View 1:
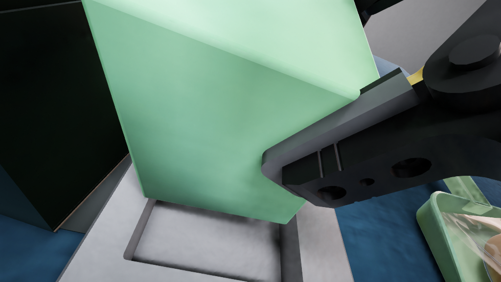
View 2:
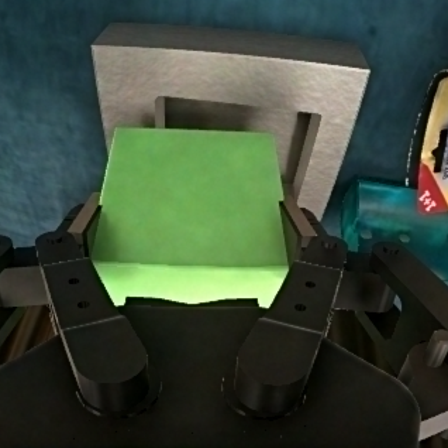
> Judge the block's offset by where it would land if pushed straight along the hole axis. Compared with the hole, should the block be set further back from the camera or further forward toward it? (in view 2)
Further forward

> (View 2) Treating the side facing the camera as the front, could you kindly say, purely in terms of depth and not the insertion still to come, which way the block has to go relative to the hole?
Toward the front

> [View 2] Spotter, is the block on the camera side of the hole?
No

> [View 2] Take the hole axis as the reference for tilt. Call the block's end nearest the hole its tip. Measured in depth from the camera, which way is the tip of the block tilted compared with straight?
Toward the camera

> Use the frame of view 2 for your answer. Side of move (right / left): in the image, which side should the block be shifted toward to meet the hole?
Right

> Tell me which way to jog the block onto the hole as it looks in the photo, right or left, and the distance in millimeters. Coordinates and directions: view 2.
Right, 18.4 millimeters

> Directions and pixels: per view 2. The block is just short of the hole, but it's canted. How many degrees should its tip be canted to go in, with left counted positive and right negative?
-6°

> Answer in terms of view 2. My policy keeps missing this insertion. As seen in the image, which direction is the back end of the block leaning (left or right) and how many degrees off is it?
Right, 6 degrees
